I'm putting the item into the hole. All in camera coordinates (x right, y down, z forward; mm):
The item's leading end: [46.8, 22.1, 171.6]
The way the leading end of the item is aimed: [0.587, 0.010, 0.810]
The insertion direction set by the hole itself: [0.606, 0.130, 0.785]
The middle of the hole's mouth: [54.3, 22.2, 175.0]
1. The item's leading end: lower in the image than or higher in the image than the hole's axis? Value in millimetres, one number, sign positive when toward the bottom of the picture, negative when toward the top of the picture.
0.9

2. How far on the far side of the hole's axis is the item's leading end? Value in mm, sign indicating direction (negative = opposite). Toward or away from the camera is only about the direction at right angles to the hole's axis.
3.9

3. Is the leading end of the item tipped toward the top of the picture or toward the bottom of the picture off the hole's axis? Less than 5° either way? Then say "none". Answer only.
up

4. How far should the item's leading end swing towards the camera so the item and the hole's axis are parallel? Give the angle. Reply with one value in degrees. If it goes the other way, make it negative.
2
